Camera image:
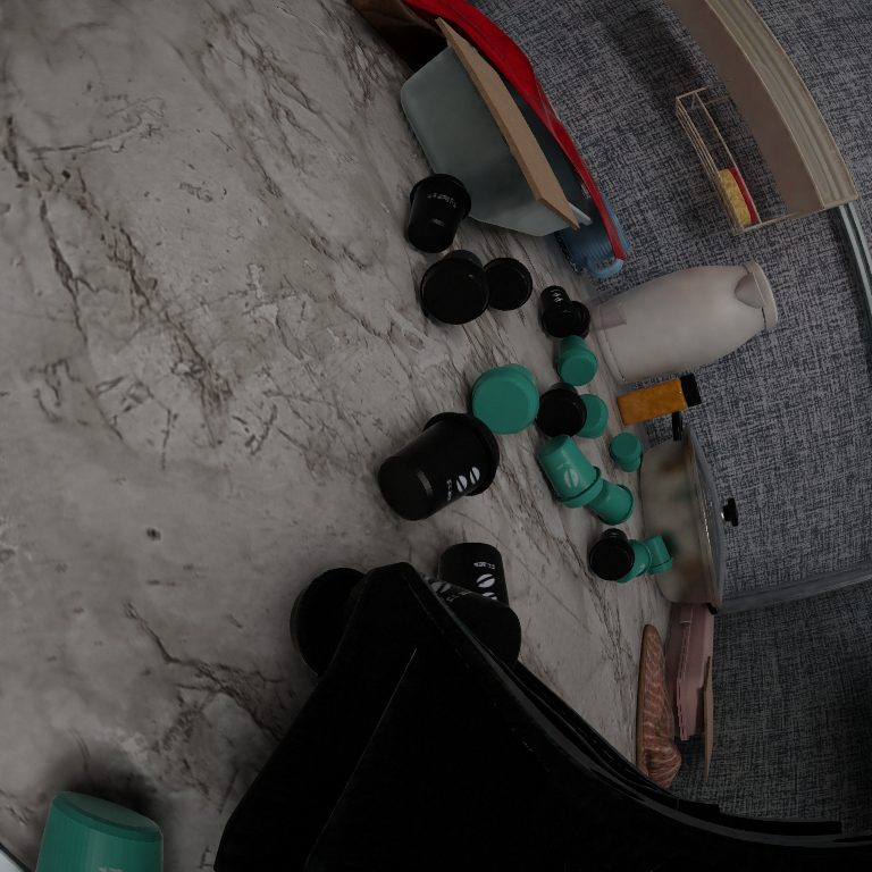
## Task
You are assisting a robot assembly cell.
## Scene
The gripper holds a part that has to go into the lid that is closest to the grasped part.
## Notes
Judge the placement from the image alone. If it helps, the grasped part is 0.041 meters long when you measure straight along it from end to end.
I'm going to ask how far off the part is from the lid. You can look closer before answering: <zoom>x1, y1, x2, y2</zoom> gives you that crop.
<zoom>260, 480, 550, 770</zoom>
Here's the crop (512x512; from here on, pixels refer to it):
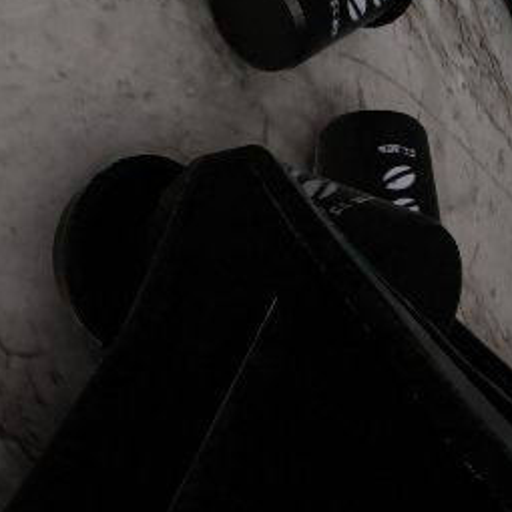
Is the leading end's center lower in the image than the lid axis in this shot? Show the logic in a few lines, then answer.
Leading end at (217, 237), lid at (156, 259)
Gap along the axis ≈ 9.7 mm
Pushed straight in, it lands at (178, 236)
Its miss has a component of 24.1 px up in the image
Scale that way ≈ 5.66 px/mm
Offset = 24.1 / 5.66 = 4.3 mm
Answer: no
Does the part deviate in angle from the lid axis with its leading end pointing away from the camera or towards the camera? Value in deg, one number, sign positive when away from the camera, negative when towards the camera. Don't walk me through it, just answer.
+4
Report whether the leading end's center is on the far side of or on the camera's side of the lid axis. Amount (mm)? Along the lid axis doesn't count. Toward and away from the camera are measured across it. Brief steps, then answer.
Leading end at (217, 237), lid at (156, 259)
Gap along the axis ≈ 9.7 mm
Pushed straight in, it lands at (178, 236)
Its miss has a component of 20.8 px away from the camera
Scale that way ≈ 4.35 px/mm
Offset = 20.8 / 4.35 = 4.8 mm
Answer: 4.8 mm to the far side
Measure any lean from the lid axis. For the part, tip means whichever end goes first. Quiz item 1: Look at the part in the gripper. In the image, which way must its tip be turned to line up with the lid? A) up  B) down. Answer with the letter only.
B
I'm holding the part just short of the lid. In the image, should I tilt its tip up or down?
Down
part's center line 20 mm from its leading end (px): (303, 269)
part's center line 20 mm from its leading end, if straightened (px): (311, 237)
